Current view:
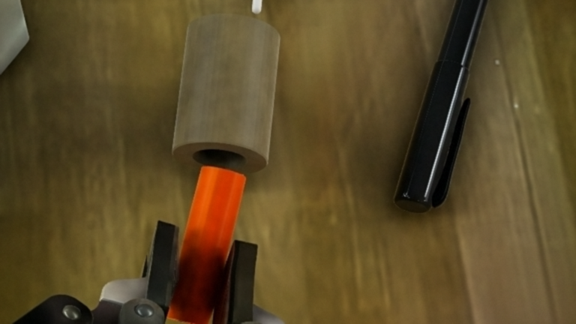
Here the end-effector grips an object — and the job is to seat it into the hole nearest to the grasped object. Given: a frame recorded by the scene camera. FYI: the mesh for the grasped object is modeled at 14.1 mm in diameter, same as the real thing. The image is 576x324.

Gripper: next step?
Swing the object's back end 7.4° right and 10.3° toward the camera, pivoting on its leading end. Move the object 1.7 mm left and 3.1 mm away from the camera. Then slide it straight in.

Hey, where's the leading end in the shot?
(224, 172)

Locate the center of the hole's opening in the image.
(219, 159)

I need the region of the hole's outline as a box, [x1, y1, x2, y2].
[192, 149, 247, 168]

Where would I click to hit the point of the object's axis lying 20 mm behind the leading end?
(208, 235)

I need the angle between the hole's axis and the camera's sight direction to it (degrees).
70.8

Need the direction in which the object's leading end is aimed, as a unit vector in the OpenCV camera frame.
[0.23, -0.96, 0.16]

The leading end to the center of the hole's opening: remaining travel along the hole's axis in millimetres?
5.1 mm

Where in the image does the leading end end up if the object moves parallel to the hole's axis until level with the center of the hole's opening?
(225, 156)
